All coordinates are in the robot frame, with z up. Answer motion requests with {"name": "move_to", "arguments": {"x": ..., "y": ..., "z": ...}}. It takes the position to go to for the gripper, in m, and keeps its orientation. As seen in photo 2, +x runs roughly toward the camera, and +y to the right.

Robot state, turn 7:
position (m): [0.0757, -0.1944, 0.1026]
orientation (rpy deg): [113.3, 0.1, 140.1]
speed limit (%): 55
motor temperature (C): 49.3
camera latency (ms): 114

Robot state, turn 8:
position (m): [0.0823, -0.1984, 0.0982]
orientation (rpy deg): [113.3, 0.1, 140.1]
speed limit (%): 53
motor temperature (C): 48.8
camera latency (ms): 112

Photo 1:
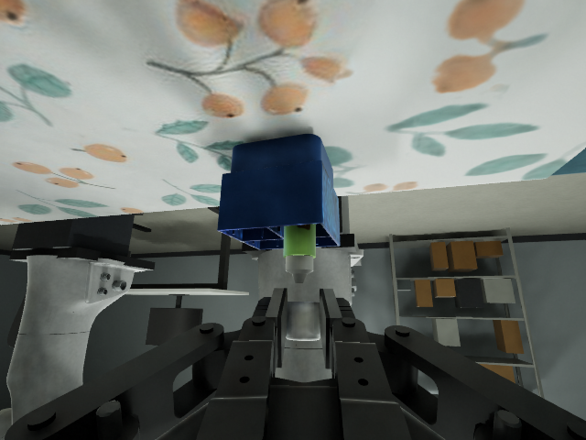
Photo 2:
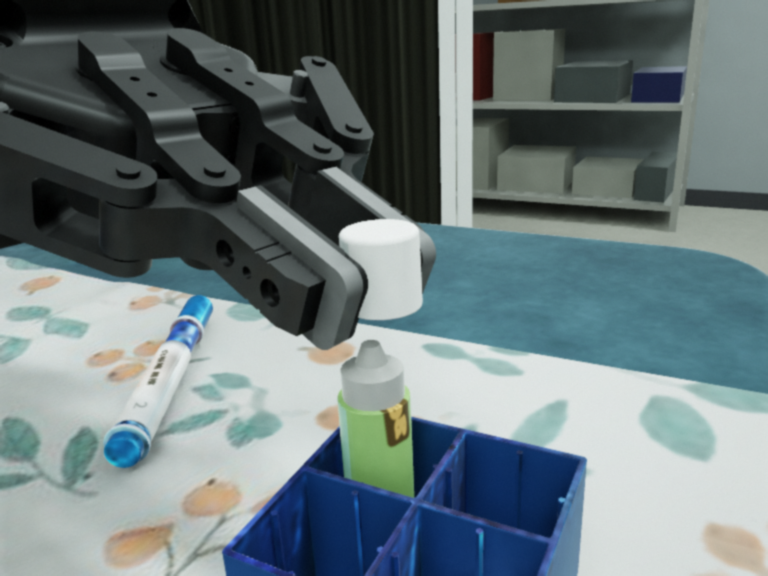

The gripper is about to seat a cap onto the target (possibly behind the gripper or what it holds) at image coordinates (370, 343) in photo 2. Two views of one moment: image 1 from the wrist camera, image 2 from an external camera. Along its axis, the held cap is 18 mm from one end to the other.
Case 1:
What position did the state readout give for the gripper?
[0.0823, -0.1984, 0.0982]
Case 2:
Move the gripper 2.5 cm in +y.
{"name": "move_to", "arguments": {"x": 0.0823, "y": -0.1734, "z": 0.0982}}
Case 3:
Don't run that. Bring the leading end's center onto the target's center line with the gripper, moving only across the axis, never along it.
{"name": "move_to", "arguments": {"x": 0.0820, "y": -0.2020, "z": 0.0982}}
